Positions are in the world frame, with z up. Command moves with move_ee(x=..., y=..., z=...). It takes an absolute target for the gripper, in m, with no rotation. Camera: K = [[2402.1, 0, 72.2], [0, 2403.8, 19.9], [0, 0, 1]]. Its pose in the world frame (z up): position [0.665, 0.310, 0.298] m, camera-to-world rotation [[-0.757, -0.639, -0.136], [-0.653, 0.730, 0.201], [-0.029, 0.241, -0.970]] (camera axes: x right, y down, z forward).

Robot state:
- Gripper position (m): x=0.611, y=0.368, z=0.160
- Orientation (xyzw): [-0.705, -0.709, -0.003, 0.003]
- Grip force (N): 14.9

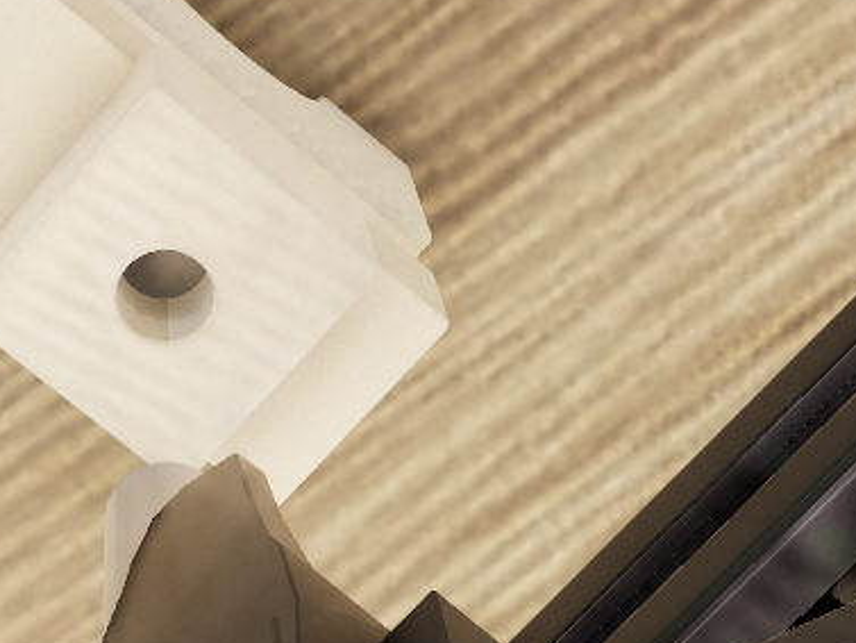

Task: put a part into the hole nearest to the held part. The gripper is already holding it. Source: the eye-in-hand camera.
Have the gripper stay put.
move_ee(x=0.611, y=0.368, z=0.160)
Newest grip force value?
14.9 N
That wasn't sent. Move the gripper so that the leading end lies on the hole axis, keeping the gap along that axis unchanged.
move_ee(x=0.608, y=0.371, z=0.160)
